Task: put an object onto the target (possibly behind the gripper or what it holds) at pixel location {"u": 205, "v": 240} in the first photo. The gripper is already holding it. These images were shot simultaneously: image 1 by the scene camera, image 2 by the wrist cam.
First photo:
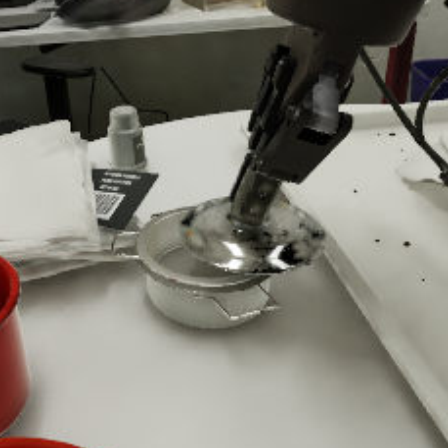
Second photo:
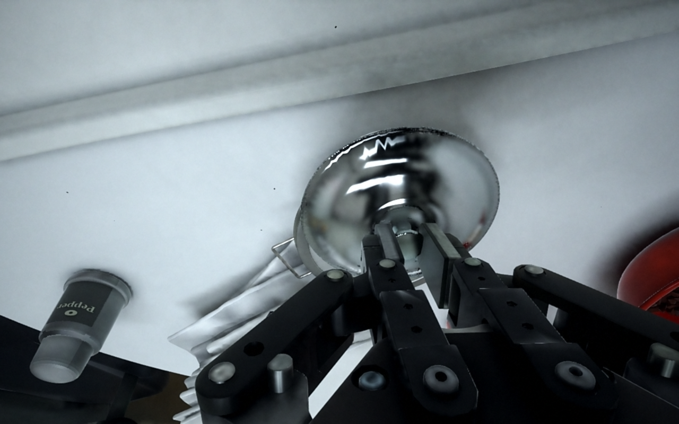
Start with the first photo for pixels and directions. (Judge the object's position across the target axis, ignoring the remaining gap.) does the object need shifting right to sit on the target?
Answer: no
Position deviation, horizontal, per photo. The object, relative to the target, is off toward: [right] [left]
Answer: Right
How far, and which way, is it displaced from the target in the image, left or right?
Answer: 28.8 mm right
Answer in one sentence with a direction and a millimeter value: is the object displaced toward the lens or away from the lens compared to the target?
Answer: It is displaced 2.7 mm toward the lens.
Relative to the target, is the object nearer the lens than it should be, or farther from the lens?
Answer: Nearer
